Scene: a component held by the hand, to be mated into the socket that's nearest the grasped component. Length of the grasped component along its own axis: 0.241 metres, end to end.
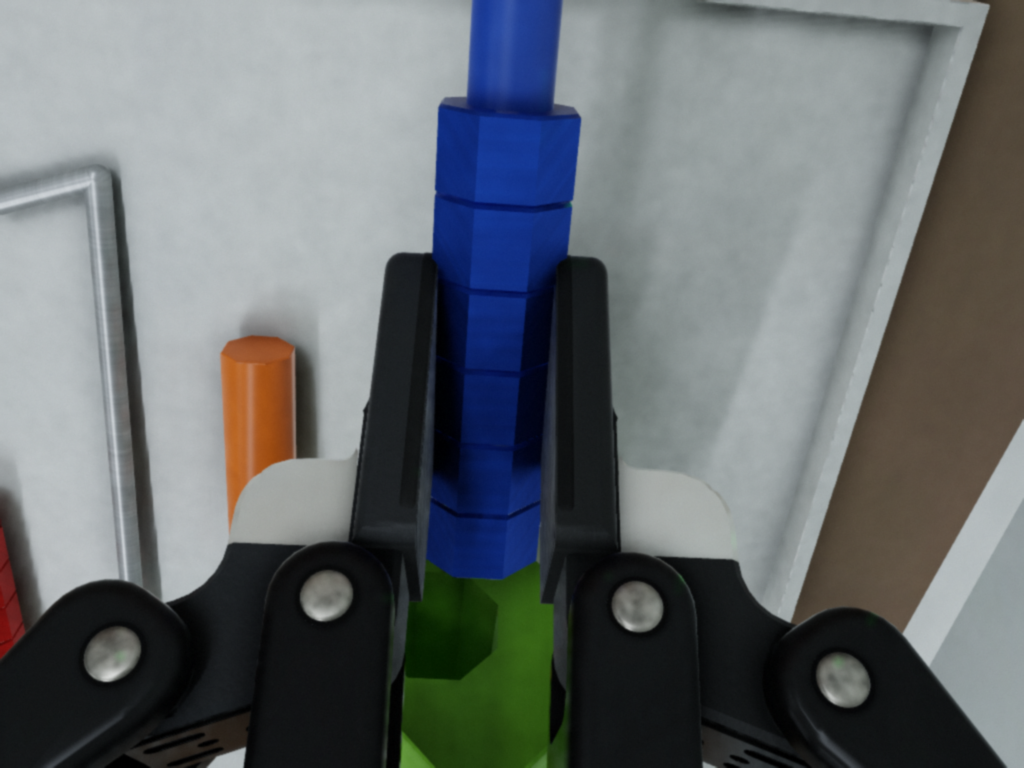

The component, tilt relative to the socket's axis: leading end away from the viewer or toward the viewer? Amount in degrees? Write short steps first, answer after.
If it were straight, the component would be seen about 36° from end-on
It's seen about 56° from end-on
Its rear end leans 56 - 36 = 20° away from the viewer, so its leading end points toward the viewer
Answer: toward, 20 degrees
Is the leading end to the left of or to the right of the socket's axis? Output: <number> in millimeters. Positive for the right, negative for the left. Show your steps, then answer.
Leading end at (478, 546), socket at (437, 623)
Gap along the axis ≈ 20.7 mm
Pushed straight in, it lands at (469, 625)
Its miss has a component of 32.1 px to the right
Scale that way ≈ 6.4 px/mm
Offset = 32.1 / 6.4 = 5.0 mm
Answer: 5.0
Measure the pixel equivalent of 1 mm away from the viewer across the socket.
5.7
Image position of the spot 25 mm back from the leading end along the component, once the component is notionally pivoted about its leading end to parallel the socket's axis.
(491, 424)
